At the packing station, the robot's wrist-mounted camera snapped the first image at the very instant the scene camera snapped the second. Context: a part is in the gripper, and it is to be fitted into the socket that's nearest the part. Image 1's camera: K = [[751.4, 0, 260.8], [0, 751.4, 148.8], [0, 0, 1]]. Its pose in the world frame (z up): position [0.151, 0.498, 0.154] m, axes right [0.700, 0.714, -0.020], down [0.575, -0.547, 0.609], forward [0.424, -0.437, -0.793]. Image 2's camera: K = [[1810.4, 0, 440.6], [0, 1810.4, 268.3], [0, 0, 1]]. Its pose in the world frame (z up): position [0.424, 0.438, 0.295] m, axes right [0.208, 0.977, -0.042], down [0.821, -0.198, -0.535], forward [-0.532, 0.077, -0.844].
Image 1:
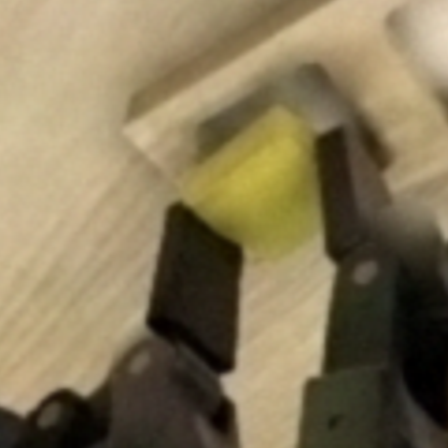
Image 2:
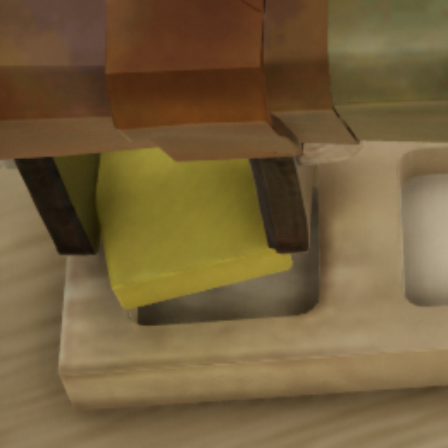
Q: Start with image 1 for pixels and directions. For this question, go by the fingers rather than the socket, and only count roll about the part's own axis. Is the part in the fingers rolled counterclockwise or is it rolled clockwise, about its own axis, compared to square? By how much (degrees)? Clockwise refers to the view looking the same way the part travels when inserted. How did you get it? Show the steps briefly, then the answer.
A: Across its leading end, its midline runs from [227, 205] to [324, 134]
Square in the fingers, that would run from [217, 197] to [334, 143]
So it's rolled about 14° counterclockwise
Answer: 14° counterclockwise
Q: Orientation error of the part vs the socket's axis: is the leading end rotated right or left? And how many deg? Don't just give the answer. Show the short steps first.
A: Leading end at [273, 171]
10 mm back along its center line: [276, 204]
If it were straight, that would be at [273, 200]
The difference has a component of 3.1 px right
At about 4.53 px/mm, that's 3.1 / 4.53 = 0.7 mm
Its rear end leans asin(0.7 / 10) = 4° that way, so its leading end points left
Answer: 4° left
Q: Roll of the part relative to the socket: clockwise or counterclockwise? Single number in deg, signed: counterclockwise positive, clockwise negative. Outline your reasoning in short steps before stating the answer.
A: Across its leading end, its midline runs from [227, 205] to [324, 134]
Matched to the socket, that would run from [219, 199] to [332, 141]
So it's rolled about 11° counterclockwise
Answer: 11
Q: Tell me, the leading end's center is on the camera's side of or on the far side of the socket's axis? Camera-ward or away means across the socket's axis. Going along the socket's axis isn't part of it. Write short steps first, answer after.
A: Image 1: leading end at [273, 171], socket at [292, 148]
Image 2: leading end at [194, 220], socket at [224, 238]
Let g be the gap along the axis, d the offset away from image 1's camera, and s the offset to the right in image 1
s ≈ -4.3 mm
In image 1 it looks 5.1 mm out along the axis: 0.61 g + 0.79 d + 0.02 s = 5.1
In image 2 it looks 4.5 mm out along the axis: 0.57 g - 0.56 d - 0.6 s = 4.5
Solving: g = 5.6 mm, d = 2.3 mm
Answer: Far side
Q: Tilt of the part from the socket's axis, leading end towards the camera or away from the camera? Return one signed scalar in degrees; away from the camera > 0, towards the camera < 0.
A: -8
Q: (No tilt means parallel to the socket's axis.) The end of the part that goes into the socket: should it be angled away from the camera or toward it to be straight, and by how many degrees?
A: Away from the camera, 8°
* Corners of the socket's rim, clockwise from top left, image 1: [185, 132], [314, 56], [396, 165], [273, 226]
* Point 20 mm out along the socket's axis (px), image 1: [293, 205]
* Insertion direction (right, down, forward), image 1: [0.02, -0.61, 0.79]
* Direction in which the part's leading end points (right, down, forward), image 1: [-0.05, -0.71, 0.71]
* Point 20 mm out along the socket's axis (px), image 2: [208, 176]
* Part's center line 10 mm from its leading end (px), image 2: [184, 196]
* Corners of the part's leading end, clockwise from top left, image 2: [97, 172], [261, 132], [294, 270], [123, 312]
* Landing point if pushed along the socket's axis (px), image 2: [198, 237]
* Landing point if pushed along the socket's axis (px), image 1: [274, 156]
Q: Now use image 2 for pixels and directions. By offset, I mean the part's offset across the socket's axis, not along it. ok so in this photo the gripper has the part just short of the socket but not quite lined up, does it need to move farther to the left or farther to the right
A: farther to the right
